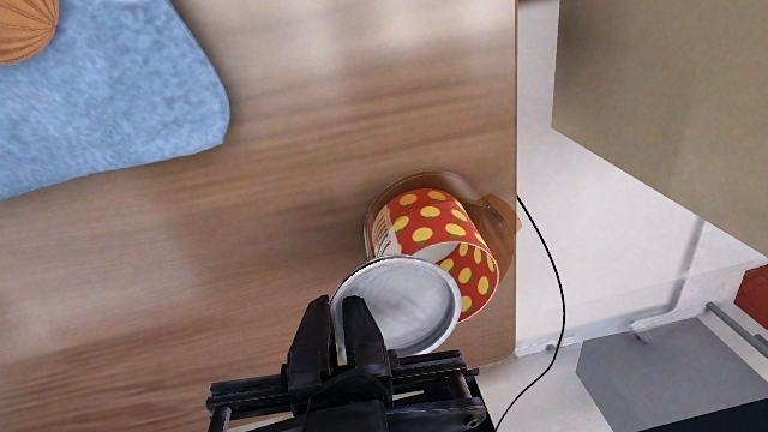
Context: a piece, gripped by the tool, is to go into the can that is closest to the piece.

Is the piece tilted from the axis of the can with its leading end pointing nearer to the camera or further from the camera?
Further
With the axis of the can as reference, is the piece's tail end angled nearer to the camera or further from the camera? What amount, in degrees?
Nearer, 5 degrees
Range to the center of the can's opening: 20.9 cm
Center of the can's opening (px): [442, 288]
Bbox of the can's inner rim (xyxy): [386, 242, 497, 327]
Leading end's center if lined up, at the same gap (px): [445, 295]
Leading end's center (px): [392, 302]
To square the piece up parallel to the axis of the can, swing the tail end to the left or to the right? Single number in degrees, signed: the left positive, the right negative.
1
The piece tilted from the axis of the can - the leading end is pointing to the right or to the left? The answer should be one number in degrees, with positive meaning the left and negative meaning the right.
1
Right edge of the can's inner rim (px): [497, 271]
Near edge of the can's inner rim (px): [431, 245]
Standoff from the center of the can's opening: 5 mm
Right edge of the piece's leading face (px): [448, 284]
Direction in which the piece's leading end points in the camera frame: [-0.15, -0.46, 0.87]
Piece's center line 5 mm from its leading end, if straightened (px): [394, 309]
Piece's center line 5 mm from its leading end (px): [394, 309]
